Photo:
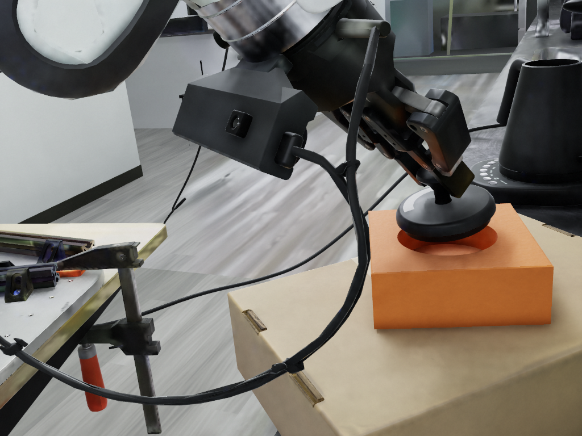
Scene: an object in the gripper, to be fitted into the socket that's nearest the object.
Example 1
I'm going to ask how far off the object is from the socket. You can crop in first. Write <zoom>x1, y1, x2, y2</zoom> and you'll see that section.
<zoom>360, 160, 520, 320</zoom>
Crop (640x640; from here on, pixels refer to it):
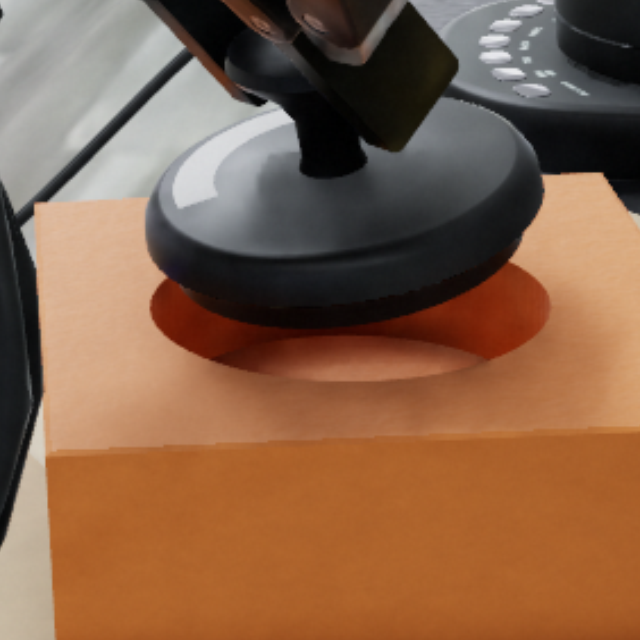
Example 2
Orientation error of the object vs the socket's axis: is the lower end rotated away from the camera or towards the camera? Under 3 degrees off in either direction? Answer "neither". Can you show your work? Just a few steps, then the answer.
If it were straight, the object would be seen about 69° from end-on
It's seen about 62° from end-on
Its top leans 69 - 62 = 7° towards the camera, so its lower end points away from the camera
=> away
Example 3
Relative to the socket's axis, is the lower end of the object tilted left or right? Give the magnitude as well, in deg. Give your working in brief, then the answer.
Lower end at (345, 241)
30 mm back along its center line: (323, 104)
If it were straight, that would be at (344, 95)
The difference has a component of 20.6 px left
At about 5.37 px/mm, that's 20.6 / 5.37 = 3.8 mm
Its top leans asin(3.8 / 30) = 7° that way, so its lower end points right
=> 7 degrees right
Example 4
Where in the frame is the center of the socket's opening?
(346, 301)
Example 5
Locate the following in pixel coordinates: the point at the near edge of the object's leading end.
(349, 326)
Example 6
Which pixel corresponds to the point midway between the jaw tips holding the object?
(346, 85)
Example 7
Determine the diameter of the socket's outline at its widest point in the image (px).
400
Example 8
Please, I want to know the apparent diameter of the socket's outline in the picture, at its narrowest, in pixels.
148
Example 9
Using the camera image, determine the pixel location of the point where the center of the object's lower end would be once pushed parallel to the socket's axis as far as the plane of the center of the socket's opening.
(346, 300)
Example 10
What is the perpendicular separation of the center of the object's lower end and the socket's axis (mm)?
0.8
